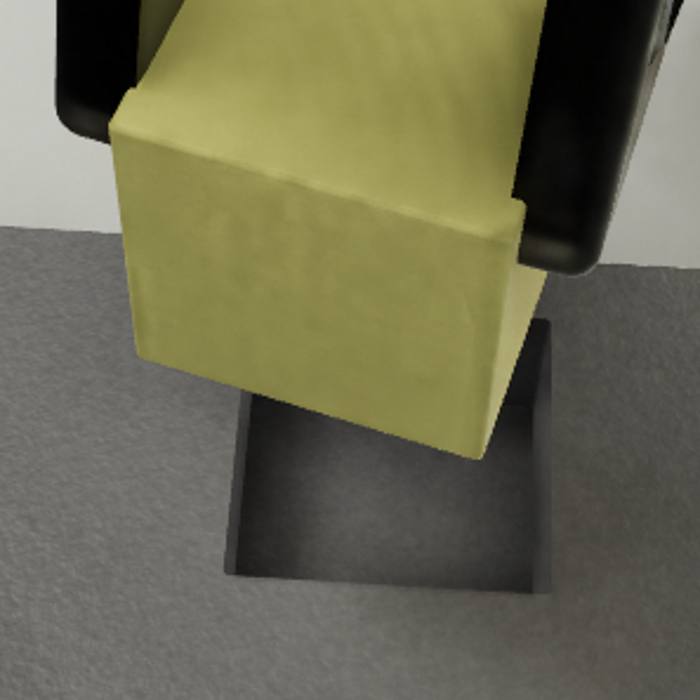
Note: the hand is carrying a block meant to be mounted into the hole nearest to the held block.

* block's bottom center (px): [363, 271]
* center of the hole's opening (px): [394, 441]
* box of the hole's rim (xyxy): [222, 300, 551, 595]
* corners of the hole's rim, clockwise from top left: [250, 300], [551, 319], [551, 595], [222, 575]
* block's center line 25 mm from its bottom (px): [373, 76]
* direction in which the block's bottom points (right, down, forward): [-0.04, 0.59, 0.81]
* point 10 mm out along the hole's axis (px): [399, 389]
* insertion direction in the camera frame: [-0.04, 0.57, 0.82]
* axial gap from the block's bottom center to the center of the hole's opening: 33.4 mm
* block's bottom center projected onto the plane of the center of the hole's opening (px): [352, 461]

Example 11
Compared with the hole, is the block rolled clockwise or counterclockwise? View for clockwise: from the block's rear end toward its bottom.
clockwise

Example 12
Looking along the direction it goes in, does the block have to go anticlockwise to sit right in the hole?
Yes

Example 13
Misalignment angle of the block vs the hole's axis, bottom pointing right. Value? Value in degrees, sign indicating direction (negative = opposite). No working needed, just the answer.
0

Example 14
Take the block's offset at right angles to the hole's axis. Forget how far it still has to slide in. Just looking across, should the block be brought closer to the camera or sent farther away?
farther away

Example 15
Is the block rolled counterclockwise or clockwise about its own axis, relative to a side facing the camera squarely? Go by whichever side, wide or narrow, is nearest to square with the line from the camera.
clockwise
